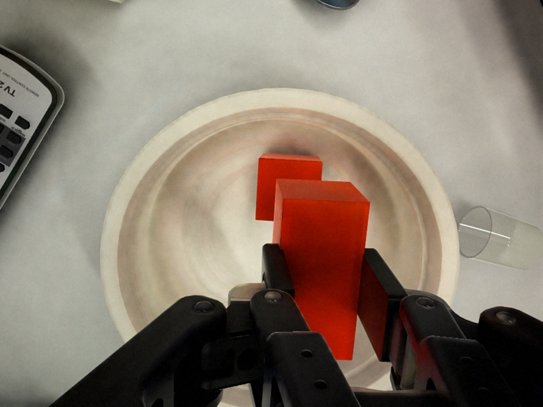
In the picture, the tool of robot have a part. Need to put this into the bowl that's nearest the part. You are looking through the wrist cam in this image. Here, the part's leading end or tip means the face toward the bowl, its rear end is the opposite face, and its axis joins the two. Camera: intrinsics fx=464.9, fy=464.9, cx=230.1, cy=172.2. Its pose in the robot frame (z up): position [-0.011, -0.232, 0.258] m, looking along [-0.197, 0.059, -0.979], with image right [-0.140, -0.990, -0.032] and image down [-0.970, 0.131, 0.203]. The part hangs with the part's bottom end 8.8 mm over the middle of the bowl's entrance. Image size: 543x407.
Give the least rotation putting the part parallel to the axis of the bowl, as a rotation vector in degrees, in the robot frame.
[-1, 1, 0]

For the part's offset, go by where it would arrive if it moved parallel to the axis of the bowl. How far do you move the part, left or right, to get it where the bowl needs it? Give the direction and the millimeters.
14.0 mm left

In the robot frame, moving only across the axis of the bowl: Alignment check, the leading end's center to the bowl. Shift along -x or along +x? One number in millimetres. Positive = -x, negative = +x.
10.4

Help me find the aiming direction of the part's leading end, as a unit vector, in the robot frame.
[0.02, 0.02, -1.00]

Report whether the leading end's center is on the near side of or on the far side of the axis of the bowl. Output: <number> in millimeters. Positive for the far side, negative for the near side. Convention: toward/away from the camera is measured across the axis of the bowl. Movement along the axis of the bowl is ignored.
-8.9

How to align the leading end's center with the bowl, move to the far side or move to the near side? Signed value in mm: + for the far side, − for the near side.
8.9

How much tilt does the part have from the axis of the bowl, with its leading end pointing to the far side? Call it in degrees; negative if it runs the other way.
-1

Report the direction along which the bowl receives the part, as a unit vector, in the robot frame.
[0.00, 0.00, -1.00]
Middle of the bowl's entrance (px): (277, 270)
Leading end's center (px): (307, 251)
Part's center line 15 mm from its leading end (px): (313, 266)
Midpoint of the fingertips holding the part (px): (315, 268)
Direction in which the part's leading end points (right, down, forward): [0.01, -0.22, 0.98]
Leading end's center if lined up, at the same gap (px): (278, 279)
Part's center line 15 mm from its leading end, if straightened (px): (312, 266)
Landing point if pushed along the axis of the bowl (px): (304, 244)
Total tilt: 1°
